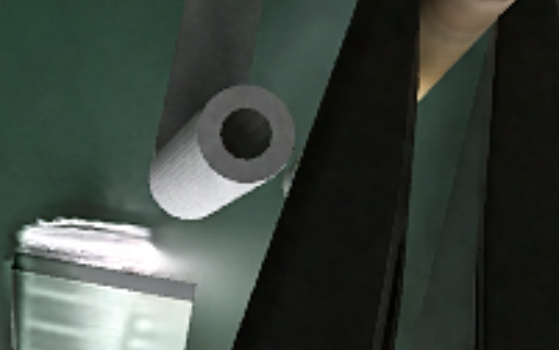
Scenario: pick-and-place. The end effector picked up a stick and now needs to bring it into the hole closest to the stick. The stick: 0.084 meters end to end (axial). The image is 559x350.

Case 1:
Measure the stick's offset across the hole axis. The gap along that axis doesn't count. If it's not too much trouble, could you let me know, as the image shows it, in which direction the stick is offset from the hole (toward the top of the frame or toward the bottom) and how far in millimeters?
Toward the bottom of the frame, 6.6 mm

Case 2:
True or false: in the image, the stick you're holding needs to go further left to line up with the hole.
True

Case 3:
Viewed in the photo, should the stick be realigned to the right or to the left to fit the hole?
Left

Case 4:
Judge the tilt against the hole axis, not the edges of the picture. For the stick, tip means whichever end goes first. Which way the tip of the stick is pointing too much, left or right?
It points too much to the right.

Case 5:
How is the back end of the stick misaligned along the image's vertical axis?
Tilted up
